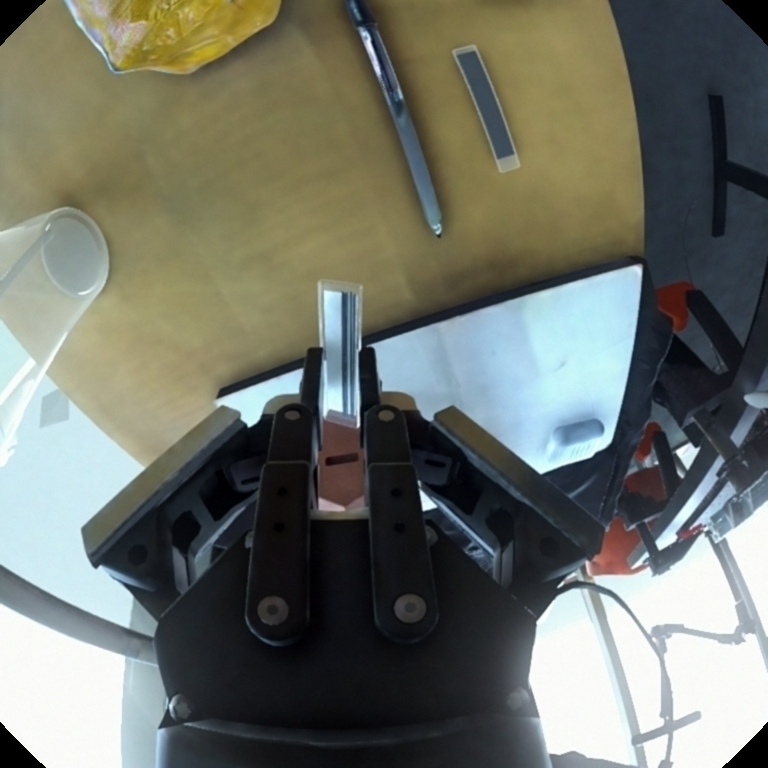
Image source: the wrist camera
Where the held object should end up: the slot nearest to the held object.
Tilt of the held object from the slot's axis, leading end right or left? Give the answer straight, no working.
Left

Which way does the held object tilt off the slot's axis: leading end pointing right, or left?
Left

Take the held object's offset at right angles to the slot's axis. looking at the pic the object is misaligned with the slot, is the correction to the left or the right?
to the left

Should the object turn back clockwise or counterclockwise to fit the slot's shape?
counterclockwise

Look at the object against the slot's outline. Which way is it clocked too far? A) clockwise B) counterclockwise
A

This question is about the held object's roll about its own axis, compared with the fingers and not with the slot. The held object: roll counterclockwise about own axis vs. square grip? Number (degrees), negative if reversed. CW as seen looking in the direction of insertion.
-23

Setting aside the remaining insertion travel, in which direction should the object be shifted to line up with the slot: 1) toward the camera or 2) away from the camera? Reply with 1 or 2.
2

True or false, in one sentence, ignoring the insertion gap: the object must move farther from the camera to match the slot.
True, it must move farther from the camera.

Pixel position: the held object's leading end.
(341,422)

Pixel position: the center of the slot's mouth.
(341,459)

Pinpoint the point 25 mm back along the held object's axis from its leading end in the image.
(340,378)

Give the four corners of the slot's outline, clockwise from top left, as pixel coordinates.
(325,457), (358,452), (358,461), (325,466)

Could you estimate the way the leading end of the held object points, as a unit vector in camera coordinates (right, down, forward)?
[-0.06, 0.80, 0.60]

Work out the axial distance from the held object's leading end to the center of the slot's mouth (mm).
33.3

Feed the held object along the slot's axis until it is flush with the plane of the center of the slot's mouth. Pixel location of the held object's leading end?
(356,463)

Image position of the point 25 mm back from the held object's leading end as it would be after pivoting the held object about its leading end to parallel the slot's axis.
(328,382)
